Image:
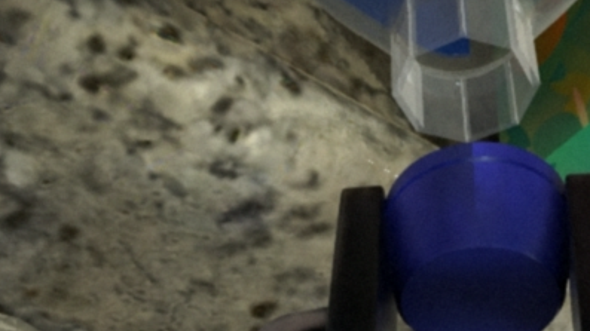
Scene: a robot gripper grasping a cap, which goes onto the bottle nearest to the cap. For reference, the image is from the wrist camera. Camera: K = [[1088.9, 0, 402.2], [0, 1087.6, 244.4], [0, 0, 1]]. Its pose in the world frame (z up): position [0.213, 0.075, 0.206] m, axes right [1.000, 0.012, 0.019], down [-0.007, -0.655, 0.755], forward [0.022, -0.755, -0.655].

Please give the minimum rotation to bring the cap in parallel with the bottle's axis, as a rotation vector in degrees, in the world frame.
[4, 2, 0]
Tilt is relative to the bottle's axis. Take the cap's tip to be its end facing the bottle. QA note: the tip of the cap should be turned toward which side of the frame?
Left
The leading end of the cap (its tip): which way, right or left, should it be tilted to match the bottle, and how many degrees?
Left, 2°
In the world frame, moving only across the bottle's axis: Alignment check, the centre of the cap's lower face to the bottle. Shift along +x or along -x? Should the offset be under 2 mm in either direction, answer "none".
none
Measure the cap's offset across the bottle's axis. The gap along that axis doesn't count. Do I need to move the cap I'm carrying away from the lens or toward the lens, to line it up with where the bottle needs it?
I need to move it toward the lens.
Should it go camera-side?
Yes.
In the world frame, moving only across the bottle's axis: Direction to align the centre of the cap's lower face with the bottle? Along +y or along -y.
+y
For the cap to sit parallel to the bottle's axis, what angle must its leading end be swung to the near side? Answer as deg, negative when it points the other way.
4
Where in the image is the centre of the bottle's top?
[465, 89]
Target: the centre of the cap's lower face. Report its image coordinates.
[476, 209]
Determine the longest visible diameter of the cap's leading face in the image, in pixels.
184 px
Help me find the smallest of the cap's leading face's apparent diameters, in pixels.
133 px
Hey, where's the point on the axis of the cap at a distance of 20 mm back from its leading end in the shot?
[480, 295]
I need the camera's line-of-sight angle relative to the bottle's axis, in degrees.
41°
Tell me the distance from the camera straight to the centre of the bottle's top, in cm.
19.4 cm
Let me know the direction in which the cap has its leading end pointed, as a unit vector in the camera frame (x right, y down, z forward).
[0.02, -0.71, 0.71]
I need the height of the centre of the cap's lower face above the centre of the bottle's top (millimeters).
19.4 mm
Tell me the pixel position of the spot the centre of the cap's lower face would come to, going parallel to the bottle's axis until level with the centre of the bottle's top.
[469, 131]
